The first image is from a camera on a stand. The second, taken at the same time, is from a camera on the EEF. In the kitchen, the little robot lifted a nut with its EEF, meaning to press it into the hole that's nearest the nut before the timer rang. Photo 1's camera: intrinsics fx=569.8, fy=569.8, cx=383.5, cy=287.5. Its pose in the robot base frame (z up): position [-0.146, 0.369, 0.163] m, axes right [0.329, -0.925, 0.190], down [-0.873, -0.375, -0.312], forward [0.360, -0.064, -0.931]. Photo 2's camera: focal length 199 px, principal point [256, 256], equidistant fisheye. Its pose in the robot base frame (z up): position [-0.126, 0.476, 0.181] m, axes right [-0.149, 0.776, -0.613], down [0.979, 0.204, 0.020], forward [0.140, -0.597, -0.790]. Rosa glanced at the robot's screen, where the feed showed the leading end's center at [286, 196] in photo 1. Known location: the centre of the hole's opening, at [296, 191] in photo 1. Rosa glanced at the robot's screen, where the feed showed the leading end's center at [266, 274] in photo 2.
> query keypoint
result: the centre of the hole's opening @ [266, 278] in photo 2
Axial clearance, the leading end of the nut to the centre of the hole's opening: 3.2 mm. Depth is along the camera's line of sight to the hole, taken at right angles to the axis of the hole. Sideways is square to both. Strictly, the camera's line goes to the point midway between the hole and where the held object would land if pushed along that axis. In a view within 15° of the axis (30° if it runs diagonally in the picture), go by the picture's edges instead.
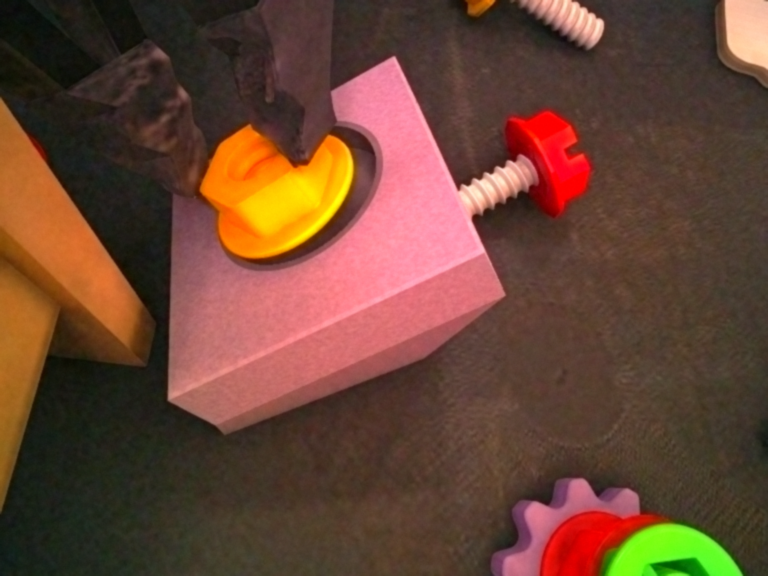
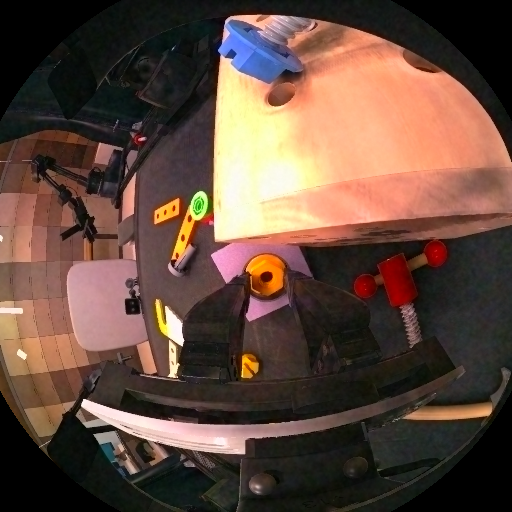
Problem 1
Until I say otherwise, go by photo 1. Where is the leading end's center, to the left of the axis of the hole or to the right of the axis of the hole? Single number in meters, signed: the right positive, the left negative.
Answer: -0.003
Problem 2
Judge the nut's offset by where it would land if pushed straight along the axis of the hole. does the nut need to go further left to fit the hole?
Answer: no
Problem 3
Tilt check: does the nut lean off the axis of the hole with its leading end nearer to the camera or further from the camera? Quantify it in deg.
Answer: 2° nearer
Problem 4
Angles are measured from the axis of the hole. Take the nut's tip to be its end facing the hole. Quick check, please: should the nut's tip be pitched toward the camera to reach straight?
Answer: No
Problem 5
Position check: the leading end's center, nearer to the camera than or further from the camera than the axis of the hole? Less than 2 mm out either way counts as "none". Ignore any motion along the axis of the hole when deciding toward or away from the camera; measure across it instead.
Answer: Nearer
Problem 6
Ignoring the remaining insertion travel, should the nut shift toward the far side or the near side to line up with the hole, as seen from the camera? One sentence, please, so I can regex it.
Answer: It should shift toward the far side.
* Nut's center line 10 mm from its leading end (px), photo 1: [260, 165]
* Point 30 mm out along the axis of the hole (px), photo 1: [214, 90]
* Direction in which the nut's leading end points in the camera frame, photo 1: [0.42, 0.52, 0.74]
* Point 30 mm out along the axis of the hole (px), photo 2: [268, 290]
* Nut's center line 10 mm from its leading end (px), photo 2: [267, 278]
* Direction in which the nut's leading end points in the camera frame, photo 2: [-0.01, -0.20, 0.98]
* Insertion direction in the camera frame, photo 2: [0.01, -0.18, 0.98]
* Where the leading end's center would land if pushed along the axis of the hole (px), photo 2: [266, 273]
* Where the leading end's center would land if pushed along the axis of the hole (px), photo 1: [294, 205]
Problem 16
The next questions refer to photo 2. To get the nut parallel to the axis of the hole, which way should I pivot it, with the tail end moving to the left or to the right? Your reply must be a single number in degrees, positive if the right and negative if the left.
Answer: -1
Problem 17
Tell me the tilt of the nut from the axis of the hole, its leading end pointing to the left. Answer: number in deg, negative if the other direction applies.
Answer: 1
